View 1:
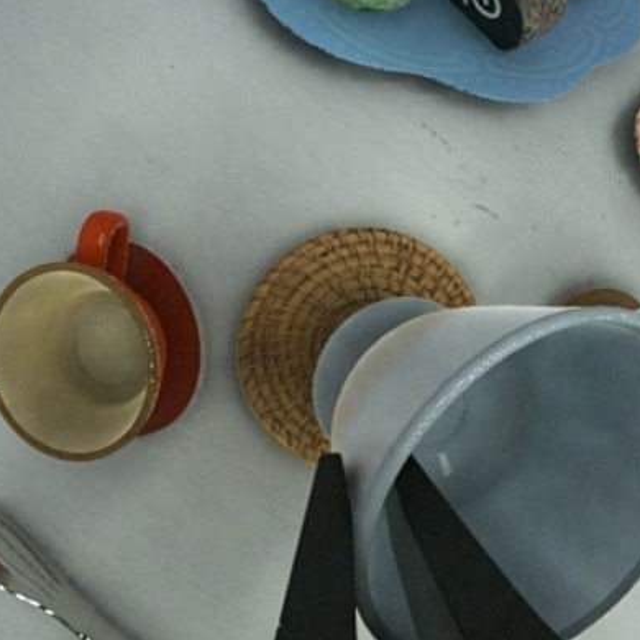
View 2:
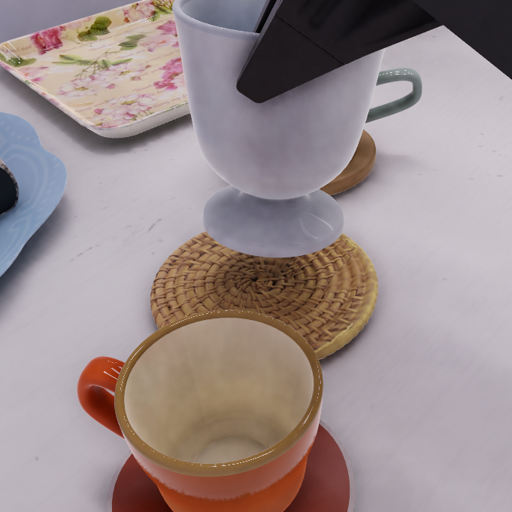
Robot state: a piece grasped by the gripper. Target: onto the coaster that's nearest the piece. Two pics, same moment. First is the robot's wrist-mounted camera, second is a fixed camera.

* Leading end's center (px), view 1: (402, 386)
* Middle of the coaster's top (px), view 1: (367, 356)
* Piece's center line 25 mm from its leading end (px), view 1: (429, 409)
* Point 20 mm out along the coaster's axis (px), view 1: (377, 364)
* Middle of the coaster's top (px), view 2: (263, 279)
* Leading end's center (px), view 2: (273, 218)
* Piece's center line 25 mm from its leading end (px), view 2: (275, 169)
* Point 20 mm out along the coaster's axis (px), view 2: (260, 246)
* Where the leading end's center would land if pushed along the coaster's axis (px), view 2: (277, 270)
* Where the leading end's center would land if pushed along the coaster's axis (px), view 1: (383, 371)
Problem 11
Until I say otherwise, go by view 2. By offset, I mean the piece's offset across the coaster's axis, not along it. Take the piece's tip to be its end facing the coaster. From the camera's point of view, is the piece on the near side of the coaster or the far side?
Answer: The far side.
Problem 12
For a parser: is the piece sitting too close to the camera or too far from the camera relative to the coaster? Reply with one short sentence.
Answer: It is too far from the camera.
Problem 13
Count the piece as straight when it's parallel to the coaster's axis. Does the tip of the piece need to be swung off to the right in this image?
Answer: Yes.
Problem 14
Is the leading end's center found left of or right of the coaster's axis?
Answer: Right
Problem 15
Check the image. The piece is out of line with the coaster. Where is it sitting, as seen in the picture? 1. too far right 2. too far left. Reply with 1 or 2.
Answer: 1
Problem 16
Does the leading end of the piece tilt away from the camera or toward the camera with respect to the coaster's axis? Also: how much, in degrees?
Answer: 5° toward
